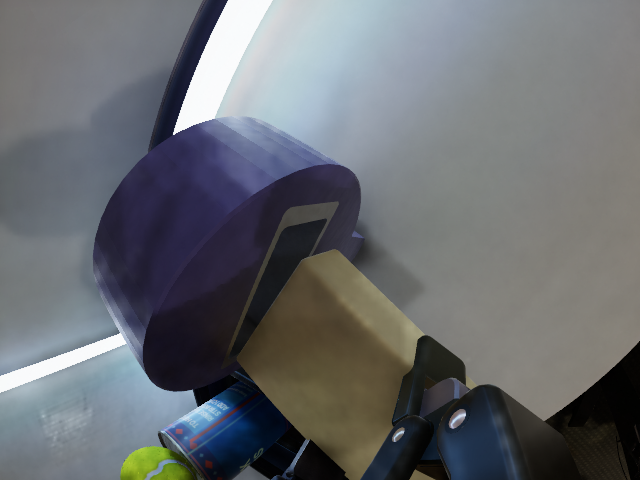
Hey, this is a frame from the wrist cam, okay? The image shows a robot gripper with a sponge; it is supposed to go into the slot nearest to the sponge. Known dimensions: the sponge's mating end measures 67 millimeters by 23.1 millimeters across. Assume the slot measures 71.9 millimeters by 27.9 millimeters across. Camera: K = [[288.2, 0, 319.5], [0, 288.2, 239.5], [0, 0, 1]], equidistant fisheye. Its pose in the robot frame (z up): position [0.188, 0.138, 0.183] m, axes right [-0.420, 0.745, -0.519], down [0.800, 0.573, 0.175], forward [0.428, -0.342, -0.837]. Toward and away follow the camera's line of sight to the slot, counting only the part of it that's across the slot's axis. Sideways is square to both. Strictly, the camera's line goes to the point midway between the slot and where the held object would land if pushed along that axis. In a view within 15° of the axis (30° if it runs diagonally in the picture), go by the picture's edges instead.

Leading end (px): [279, 309]
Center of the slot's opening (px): [272, 296]
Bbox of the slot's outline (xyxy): [227, 217, 328, 360]
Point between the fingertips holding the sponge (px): [385, 389]
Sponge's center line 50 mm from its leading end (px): [363, 398]
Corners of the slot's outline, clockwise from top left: [283, 227], [328, 217], [267, 335], [227, 360]
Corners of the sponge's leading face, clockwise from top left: [301, 257], [336, 246], [266, 341], [234, 359]
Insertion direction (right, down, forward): [-0.74, -0.57, 0.34]
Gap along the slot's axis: 0.43 cm
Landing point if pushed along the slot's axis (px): [272, 302]
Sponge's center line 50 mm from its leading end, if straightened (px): [373, 389]
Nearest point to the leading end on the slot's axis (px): [280, 303]
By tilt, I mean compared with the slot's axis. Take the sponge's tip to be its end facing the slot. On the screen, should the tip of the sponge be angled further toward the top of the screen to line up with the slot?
No
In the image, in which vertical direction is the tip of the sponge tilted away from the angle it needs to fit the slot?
Up
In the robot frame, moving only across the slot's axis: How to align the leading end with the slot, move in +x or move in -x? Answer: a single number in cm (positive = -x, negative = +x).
0.51
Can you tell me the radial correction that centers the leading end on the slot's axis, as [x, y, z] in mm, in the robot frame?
[-5.1, 0.0, 2.5]
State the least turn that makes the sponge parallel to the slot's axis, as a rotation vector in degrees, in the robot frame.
[-3, 0, 6]
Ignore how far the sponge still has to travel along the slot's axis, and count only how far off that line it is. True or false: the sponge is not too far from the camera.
False
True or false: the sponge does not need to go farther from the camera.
True
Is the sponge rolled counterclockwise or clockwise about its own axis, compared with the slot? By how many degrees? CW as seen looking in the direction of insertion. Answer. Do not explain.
Clockwise, 1 degree
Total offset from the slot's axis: 0.57 cm
